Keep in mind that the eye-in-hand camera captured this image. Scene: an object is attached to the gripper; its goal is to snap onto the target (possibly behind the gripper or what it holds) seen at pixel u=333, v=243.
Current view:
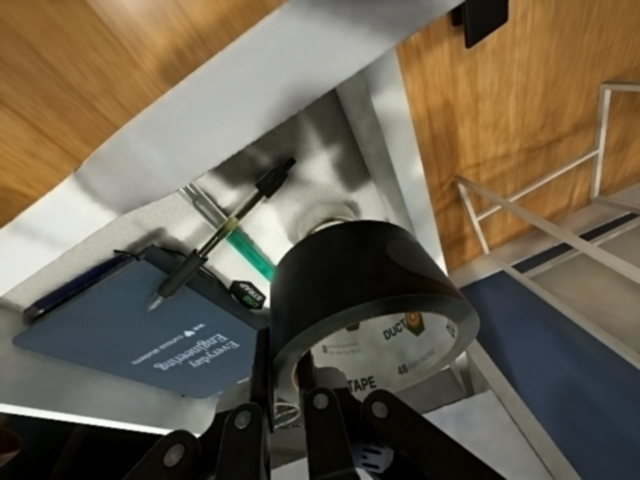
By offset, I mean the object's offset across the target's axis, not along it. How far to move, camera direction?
2.6 mm toward the camera.
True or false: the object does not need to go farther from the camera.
True
